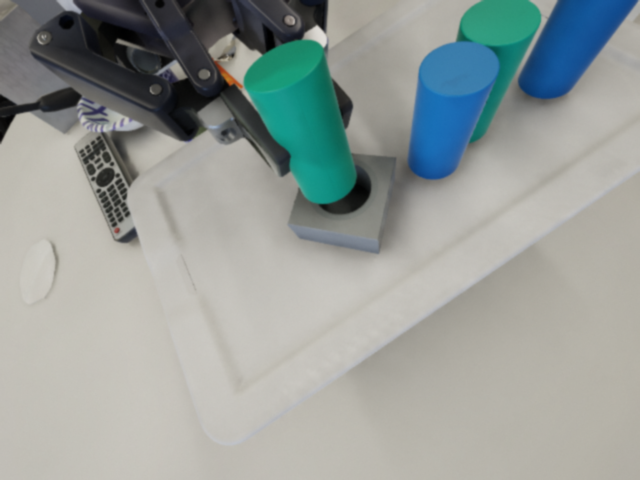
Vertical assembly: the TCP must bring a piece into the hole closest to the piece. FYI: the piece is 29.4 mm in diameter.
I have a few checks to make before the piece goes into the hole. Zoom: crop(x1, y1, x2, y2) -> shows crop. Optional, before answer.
crop(180, 10, 410, 240)
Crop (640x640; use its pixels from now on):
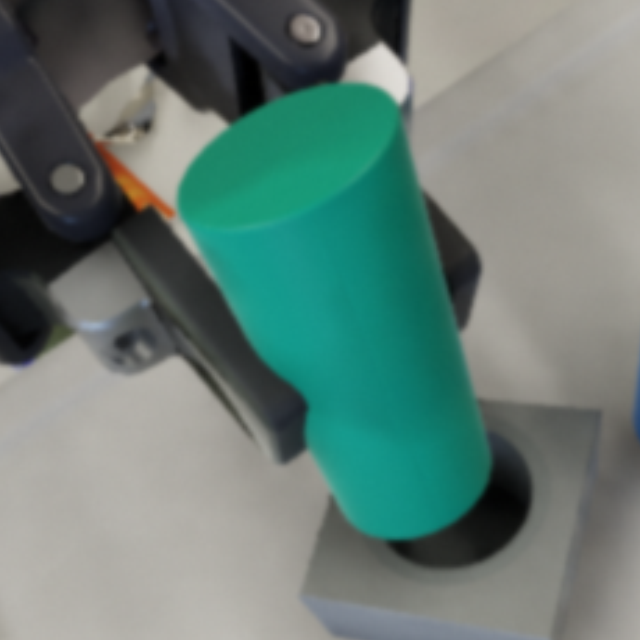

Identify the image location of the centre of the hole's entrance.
(450, 494)

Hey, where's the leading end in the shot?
(413, 476)

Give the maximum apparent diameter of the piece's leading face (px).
159

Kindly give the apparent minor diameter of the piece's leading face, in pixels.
114

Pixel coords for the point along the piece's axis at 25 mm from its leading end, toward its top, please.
(371, 371)

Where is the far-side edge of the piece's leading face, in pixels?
(397, 424)

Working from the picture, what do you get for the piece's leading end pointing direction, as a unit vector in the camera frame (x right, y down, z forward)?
[0.29, 0.49, 0.82]

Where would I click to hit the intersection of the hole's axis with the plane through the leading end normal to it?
(445, 478)

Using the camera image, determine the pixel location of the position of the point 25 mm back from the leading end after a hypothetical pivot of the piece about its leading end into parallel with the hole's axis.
(383, 393)

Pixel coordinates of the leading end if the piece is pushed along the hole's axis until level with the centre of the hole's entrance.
(419, 492)

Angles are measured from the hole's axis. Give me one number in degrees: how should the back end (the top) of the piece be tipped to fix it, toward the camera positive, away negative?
+12°

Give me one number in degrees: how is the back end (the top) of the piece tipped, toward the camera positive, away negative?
-12°

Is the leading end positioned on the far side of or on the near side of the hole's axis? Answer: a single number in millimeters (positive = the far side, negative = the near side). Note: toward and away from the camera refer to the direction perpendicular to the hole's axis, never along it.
2.7

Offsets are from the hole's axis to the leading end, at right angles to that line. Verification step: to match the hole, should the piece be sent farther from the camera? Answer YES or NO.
NO
